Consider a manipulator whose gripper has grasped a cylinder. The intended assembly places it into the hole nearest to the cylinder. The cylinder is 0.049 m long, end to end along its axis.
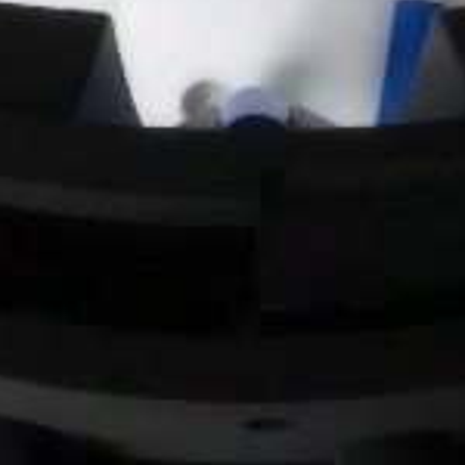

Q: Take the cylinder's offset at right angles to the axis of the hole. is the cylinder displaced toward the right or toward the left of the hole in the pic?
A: toward the right

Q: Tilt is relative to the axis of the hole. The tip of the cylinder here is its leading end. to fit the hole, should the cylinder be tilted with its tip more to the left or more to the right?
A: left

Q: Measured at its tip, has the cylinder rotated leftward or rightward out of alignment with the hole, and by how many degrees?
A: Rightward, 3°

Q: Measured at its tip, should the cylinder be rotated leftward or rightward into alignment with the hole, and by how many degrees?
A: Leftward, 3°
